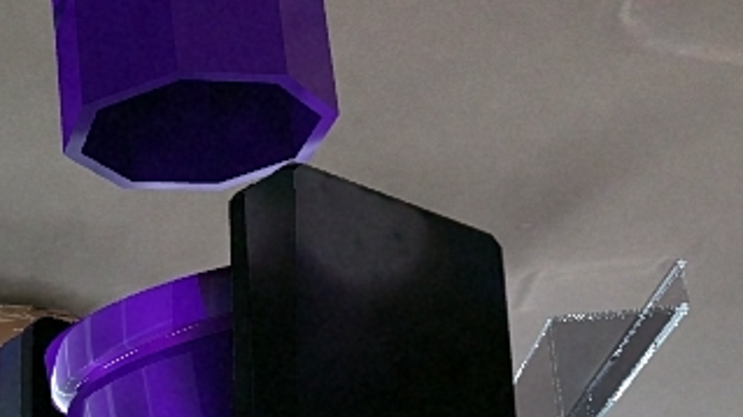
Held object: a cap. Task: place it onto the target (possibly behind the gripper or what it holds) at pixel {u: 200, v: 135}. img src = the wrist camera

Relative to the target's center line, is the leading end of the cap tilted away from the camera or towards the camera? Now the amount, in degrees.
4° towards
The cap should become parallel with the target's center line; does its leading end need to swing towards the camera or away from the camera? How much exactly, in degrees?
4° away
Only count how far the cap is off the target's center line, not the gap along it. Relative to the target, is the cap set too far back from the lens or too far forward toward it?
Too far forward toward the lens, 2.2 mm.
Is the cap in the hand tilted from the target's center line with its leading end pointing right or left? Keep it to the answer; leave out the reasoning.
left
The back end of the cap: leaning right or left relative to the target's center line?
right
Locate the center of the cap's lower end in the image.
x=222, y=321
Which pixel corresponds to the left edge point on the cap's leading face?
x=45, y=364
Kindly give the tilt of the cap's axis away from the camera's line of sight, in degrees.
75
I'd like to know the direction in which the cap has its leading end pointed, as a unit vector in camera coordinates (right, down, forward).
[-0.25, -0.92, 0.30]
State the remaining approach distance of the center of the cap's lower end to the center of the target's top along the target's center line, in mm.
18.1 mm
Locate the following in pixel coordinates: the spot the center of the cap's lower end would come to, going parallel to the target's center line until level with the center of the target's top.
x=201, y=123
